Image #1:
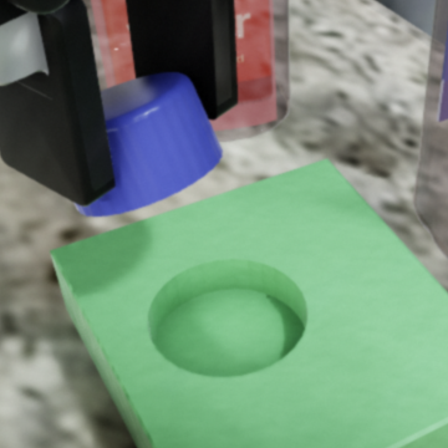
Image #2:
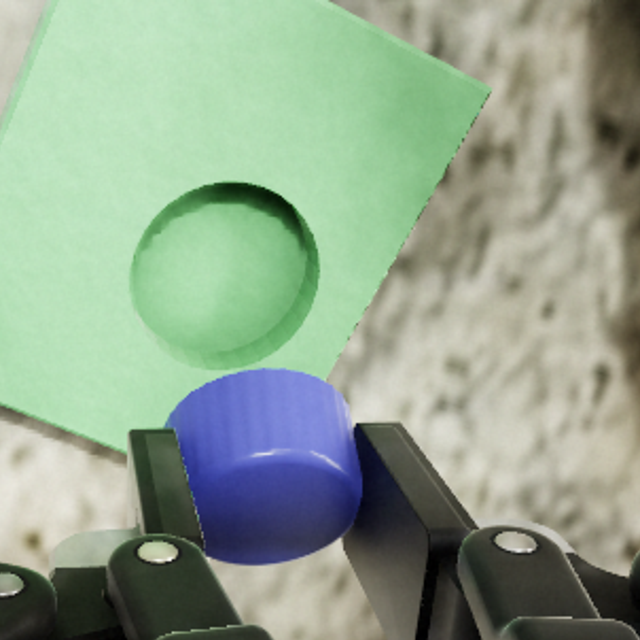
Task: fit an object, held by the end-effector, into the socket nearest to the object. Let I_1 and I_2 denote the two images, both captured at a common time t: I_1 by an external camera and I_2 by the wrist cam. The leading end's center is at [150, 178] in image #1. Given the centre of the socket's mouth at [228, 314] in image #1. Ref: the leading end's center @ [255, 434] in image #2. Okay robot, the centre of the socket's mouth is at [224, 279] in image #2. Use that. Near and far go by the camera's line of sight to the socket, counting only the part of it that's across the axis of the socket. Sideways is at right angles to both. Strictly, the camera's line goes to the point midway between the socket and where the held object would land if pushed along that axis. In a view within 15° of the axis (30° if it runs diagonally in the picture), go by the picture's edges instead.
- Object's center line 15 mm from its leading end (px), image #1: [118, 109]
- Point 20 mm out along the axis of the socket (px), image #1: [221, 248]
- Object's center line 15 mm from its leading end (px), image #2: [267, 507]
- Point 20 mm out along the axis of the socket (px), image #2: [245, 313]
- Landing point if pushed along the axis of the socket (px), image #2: [224, 368]
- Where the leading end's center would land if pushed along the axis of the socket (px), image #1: [167, 283]
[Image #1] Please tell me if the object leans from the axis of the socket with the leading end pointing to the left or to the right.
Right
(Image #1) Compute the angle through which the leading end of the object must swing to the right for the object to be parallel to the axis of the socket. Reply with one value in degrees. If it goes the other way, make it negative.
-16
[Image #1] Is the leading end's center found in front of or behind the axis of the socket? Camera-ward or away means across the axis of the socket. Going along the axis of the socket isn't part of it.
Behind
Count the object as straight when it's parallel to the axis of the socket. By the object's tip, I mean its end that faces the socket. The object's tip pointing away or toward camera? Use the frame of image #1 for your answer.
toward
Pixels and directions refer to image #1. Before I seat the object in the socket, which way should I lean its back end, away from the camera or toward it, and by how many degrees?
Toward the camera, by 20 degrees.
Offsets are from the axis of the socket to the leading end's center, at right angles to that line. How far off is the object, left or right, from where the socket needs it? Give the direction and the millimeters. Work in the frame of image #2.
8 mm left
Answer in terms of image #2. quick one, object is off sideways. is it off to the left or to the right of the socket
to the left
